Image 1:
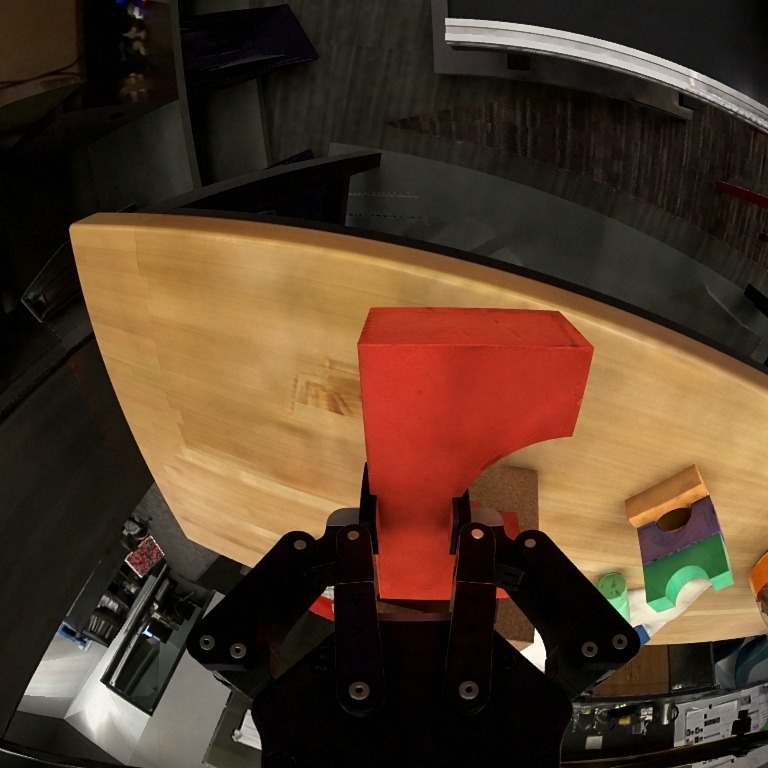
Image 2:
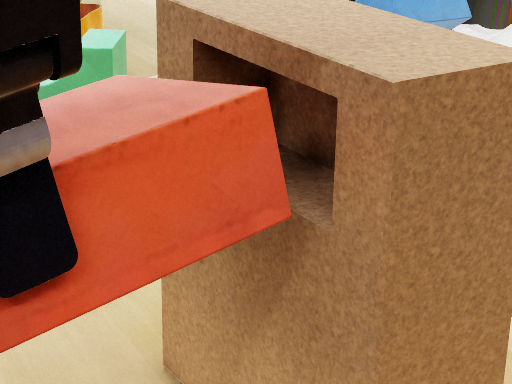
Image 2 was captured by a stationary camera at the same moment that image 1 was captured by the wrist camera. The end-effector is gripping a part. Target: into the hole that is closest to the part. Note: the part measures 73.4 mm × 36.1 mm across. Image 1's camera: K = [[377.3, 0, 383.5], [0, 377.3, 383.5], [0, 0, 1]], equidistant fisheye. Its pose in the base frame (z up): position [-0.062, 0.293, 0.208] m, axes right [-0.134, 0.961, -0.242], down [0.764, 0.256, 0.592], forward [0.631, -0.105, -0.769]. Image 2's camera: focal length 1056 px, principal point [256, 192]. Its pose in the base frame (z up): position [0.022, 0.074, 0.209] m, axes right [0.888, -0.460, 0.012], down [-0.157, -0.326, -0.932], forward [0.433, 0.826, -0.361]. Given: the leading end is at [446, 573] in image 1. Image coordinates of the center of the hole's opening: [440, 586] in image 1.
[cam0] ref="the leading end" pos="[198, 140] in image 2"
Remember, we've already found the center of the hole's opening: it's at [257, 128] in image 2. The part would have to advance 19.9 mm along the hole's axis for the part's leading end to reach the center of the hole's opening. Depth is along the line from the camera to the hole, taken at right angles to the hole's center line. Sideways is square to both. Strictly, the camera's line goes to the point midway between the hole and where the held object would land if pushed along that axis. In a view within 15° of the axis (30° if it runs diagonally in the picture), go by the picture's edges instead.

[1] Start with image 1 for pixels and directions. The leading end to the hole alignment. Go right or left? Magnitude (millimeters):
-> 0.0 mm

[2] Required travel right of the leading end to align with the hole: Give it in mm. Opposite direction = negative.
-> 0.0

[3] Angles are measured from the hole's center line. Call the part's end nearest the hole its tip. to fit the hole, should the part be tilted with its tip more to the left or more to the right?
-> left

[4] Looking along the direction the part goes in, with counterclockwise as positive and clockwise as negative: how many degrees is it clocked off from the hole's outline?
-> 10°

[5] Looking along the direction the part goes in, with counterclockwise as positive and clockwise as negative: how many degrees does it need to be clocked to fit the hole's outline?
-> -10°

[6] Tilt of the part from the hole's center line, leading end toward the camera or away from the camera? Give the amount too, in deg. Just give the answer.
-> toward, 6°

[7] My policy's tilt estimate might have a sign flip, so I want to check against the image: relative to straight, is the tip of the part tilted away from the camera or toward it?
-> The tip is tilted toward the camera.
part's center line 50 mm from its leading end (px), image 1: [454, 519]
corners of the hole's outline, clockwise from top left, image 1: [388, 547], [501, 569], [495, 623], [372, 599]
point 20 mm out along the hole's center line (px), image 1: [446, 573]
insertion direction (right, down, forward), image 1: [-0.04, 0.79, 0.62]
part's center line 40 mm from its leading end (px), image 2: [78, 187]
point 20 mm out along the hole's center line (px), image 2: [198, 139]
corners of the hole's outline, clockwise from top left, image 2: [192, 38], [337, 98], [331, 233], [193, 153]
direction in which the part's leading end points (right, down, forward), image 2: [0.77, -0.34, 0.55]
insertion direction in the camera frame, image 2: [0.84, -0.19, 0.51]
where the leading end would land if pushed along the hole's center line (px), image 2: [257, 129]
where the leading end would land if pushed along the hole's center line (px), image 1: [440, 585]
